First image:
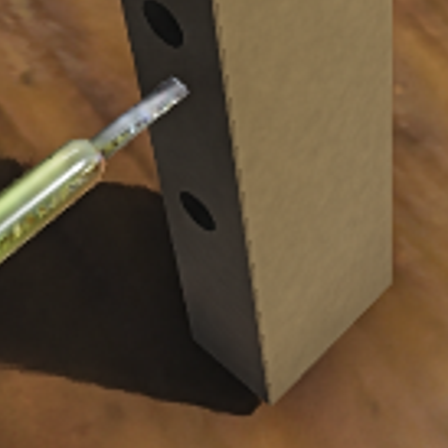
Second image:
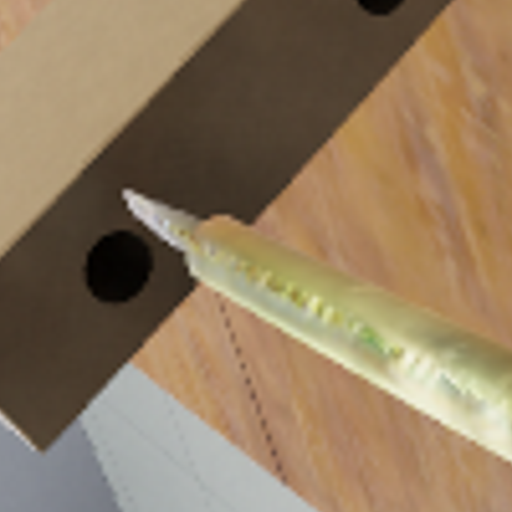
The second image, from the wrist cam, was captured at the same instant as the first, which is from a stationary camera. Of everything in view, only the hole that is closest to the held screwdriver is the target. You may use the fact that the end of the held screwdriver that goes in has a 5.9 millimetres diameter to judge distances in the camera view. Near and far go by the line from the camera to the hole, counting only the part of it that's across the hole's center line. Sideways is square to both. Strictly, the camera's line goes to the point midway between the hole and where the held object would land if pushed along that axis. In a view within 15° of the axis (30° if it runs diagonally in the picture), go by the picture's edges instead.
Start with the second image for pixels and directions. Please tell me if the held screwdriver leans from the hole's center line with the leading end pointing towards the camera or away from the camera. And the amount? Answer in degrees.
0 deg
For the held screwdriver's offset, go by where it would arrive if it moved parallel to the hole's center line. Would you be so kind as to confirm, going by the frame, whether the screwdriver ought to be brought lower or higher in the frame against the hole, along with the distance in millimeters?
Lower, 5.8 mm
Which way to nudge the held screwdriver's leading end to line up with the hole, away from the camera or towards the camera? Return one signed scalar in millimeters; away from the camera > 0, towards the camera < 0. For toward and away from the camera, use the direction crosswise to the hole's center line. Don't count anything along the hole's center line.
+4.2
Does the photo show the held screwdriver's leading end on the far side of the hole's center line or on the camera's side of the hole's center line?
camera's side
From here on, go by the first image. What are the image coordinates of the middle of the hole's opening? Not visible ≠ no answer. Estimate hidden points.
[162, 23]
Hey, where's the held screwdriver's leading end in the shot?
[180, 84]
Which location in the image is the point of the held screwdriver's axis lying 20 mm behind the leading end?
[53, 184]
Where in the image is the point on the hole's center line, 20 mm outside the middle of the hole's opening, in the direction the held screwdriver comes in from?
[37, 119]
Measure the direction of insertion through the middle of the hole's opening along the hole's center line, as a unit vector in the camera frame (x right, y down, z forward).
[0.72, -0.53, 0.44]
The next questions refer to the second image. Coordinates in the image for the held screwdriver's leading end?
[131, 202]
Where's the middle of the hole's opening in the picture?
[118, 267]
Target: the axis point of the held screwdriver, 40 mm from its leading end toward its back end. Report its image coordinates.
[391, 341]
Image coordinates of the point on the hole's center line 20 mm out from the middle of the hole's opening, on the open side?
[230, 332]
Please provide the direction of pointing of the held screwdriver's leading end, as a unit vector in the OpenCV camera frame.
[-0.55, -0.11, 0.83]
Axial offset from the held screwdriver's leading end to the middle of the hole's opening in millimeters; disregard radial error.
3.2 mm
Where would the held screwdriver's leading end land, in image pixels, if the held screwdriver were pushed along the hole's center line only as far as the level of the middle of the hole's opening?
[115, 194]
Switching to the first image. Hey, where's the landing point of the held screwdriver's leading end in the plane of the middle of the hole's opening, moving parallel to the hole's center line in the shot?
[199, 69]
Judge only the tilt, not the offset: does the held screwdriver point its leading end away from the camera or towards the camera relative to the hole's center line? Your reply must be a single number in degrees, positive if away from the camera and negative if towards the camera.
+1
